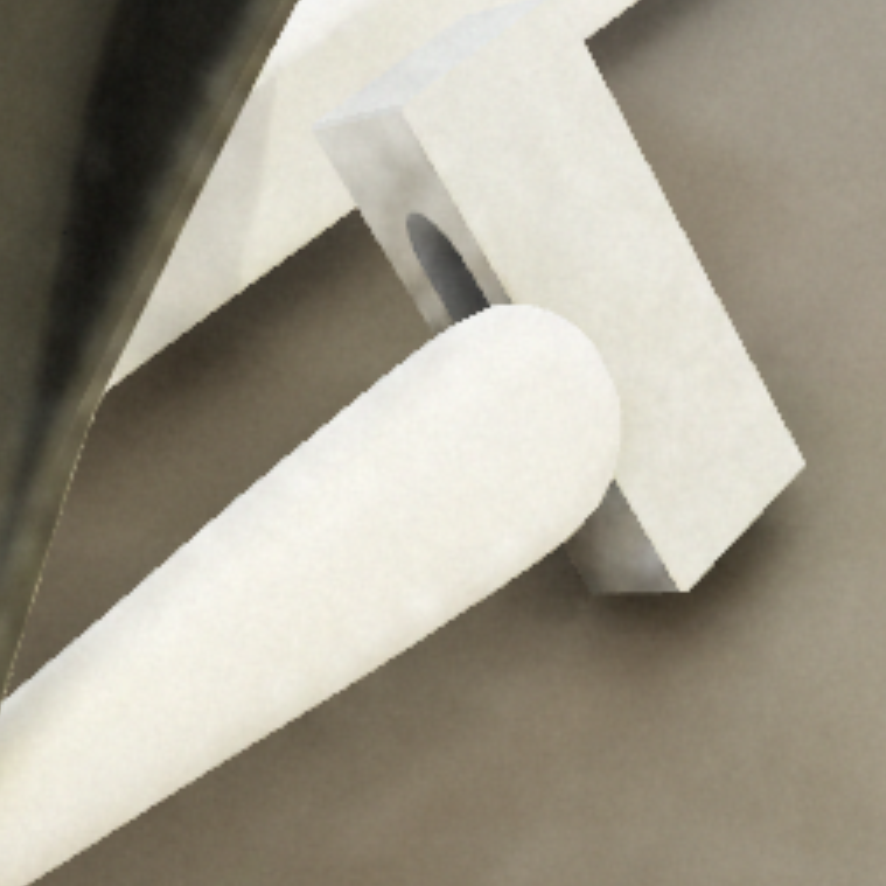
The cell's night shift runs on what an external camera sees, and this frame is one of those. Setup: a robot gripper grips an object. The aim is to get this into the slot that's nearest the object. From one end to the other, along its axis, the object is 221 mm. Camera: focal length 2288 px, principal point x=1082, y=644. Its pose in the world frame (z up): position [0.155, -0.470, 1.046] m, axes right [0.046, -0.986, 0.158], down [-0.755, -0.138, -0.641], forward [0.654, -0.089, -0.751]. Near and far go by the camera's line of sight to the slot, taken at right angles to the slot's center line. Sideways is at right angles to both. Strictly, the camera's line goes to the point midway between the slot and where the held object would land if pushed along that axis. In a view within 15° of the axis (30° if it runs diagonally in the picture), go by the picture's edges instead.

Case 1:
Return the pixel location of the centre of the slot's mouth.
x=473, y=316
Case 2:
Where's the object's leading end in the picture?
x=601, y=368
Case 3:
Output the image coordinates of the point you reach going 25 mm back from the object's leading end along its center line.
x=408, y=511
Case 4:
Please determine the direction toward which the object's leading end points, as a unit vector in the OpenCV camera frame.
[0.49, -0.55, 0.67]
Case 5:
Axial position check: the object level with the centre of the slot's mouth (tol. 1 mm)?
Yes
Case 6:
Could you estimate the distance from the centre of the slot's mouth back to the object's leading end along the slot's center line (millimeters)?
0.7
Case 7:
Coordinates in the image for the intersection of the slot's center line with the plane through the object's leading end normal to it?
x=468, y=320
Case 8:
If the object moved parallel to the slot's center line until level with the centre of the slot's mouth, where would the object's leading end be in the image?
x=605, y=363
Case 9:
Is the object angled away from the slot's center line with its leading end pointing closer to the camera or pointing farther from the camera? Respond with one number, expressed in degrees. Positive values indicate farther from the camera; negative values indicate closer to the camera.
2.0
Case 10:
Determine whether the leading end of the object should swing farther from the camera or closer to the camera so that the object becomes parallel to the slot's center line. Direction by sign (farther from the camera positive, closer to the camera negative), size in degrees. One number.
-2.0
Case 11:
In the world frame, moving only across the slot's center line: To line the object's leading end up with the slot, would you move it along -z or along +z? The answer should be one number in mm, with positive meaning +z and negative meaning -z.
-2.5
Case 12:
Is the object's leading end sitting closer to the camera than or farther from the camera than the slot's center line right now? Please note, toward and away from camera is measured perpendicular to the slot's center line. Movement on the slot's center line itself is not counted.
Closer
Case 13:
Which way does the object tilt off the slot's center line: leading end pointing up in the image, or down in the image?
Down
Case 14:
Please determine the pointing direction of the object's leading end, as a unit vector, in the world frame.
[0.88, -0.47, -0.08]
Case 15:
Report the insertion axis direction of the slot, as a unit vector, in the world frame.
[0.91, -0.42, 0.00]
